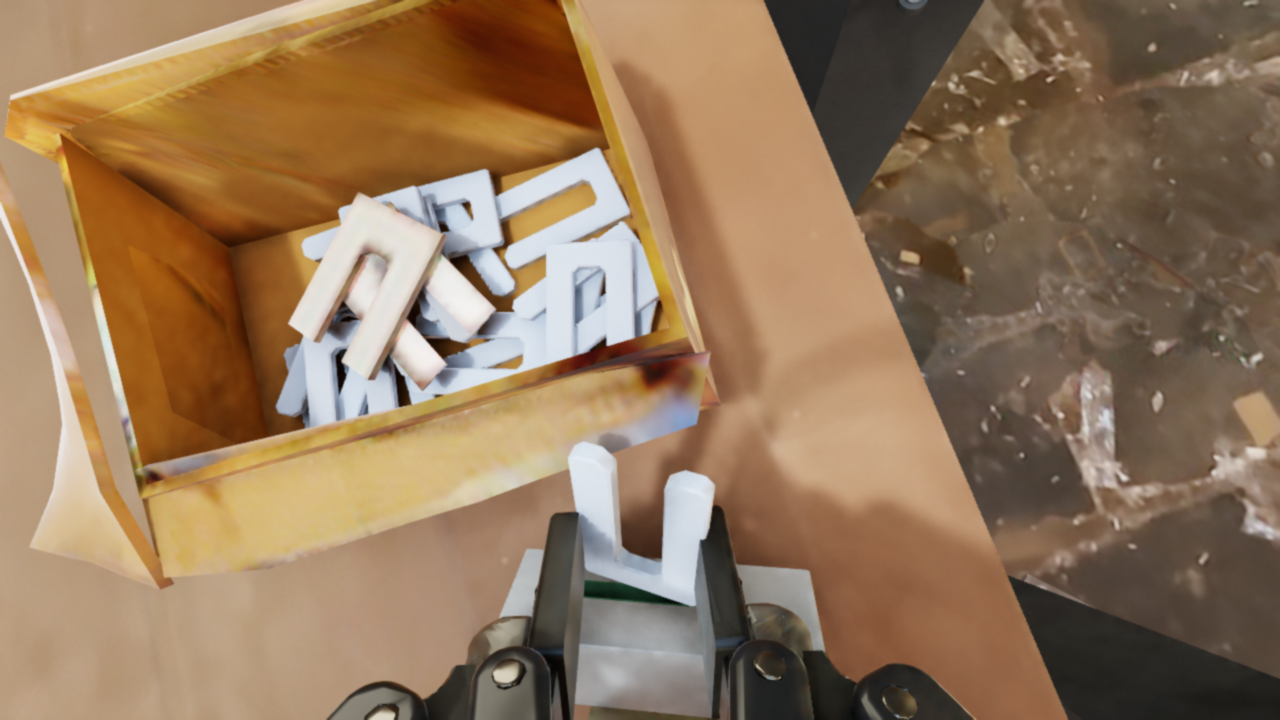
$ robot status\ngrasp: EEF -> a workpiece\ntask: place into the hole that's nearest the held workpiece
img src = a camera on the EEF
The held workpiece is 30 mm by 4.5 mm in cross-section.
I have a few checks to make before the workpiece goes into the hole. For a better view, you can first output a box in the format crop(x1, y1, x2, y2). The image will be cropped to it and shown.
crop(490, 350, 850, 710)
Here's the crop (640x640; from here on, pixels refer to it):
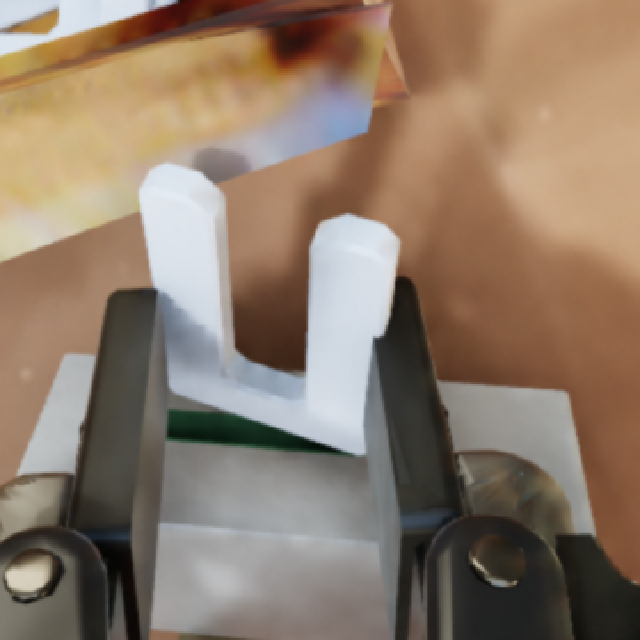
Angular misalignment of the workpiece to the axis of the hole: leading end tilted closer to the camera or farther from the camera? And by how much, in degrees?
19° farther
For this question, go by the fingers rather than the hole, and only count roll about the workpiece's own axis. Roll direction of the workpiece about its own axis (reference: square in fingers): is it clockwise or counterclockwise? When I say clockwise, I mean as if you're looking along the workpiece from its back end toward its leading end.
Clockwise
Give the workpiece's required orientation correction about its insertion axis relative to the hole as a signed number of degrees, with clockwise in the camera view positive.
-13°
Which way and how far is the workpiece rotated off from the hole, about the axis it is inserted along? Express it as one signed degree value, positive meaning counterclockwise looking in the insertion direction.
-13°
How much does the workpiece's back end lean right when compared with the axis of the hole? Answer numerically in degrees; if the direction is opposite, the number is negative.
-1
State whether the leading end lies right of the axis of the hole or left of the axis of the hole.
Right
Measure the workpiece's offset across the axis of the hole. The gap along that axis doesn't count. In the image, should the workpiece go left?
Yes
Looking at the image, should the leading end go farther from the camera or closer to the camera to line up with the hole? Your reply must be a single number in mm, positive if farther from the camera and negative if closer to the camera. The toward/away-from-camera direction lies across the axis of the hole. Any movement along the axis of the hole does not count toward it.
6.0
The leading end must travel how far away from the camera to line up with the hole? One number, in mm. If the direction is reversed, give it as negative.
6.0
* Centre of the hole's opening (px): (245, 430)
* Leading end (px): (269, 411)
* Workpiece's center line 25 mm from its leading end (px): (268, 321)
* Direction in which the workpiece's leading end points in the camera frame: [0.01, 0.72, 0.70]
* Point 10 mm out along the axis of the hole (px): (244, 381)
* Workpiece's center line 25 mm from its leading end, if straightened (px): (268, 272)
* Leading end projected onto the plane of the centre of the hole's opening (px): (270, 461)
